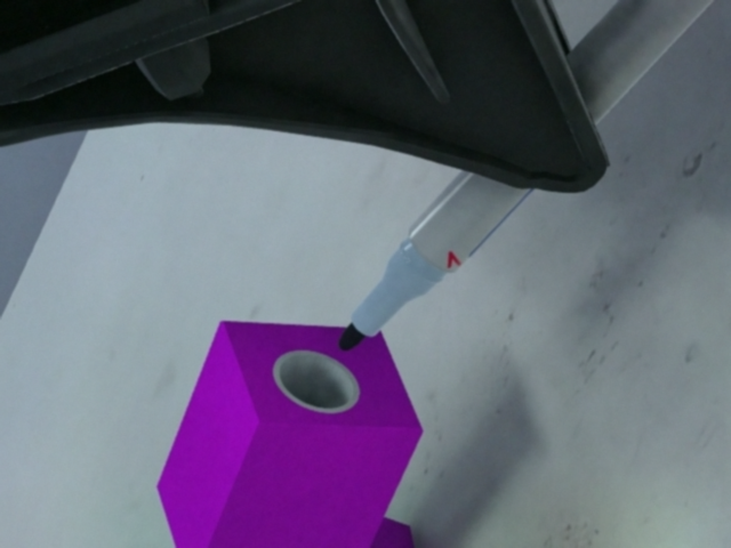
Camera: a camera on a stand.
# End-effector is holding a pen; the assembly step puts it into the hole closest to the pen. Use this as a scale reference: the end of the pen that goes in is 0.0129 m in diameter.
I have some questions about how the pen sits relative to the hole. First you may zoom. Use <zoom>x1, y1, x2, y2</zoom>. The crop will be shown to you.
<zoom>200, 150, 500, 450</zoom>
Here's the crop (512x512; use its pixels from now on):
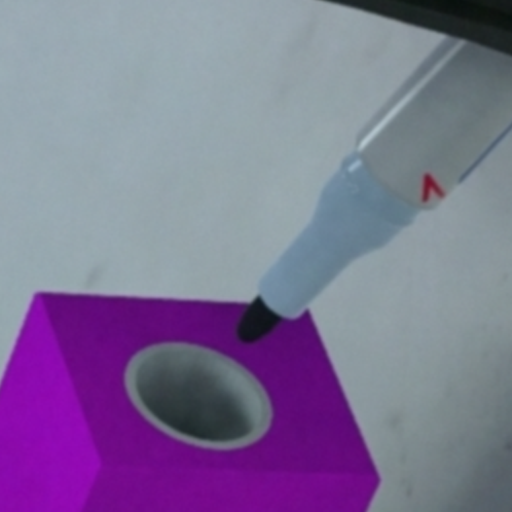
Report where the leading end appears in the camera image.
(240, 339)
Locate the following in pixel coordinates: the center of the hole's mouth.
(198, 395)
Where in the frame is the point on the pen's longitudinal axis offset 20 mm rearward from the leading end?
(341, 231)
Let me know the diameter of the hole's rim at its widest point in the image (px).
133
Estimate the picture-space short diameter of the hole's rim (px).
82
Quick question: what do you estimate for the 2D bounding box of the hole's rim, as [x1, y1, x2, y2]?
[135, 350, 261, 441]
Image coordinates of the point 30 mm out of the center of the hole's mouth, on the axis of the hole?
(277, 209)
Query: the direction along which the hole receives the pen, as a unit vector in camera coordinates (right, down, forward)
[-0.32, 0.75, 0.58]
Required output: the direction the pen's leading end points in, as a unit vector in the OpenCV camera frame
[-0.60, 0.65, 0.47]
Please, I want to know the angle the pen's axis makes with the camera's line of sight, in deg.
61
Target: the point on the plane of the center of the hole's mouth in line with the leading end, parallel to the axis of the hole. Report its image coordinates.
(216, 395)
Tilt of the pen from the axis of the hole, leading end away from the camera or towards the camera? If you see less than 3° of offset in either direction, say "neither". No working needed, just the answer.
Towards
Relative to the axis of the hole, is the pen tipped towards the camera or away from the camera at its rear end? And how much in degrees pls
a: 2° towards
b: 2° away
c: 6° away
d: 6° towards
c
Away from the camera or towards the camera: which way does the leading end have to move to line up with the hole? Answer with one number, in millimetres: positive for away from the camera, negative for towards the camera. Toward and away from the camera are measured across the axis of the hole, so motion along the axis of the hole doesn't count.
-1.4
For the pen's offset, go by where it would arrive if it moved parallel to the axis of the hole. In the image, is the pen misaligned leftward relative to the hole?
No
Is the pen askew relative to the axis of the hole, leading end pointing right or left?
Left
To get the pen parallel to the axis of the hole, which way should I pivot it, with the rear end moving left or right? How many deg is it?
17° left
